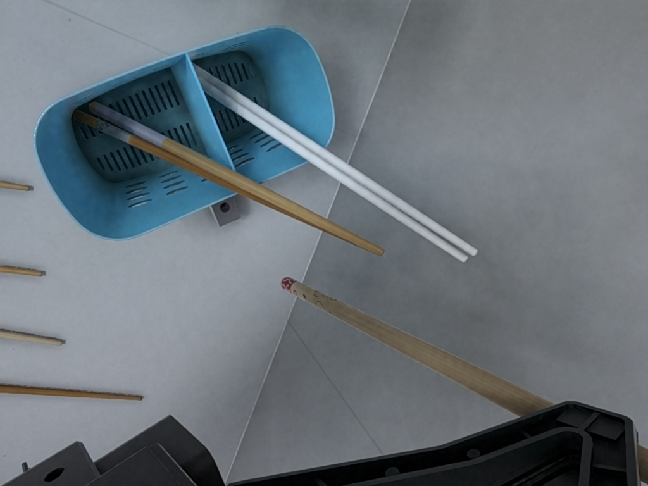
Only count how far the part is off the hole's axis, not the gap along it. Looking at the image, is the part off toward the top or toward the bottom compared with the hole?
It's off toward the bottom of the image.
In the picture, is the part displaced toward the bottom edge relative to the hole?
Yes
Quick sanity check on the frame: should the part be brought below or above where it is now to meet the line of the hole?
Above
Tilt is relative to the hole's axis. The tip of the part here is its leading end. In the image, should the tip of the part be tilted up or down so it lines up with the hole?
up
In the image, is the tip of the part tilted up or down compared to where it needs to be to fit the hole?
down
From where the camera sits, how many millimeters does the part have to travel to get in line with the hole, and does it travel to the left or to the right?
2.2 mm, to the left
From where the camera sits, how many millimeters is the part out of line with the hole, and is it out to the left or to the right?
2.2 mm, to the right
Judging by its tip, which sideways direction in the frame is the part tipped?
Left
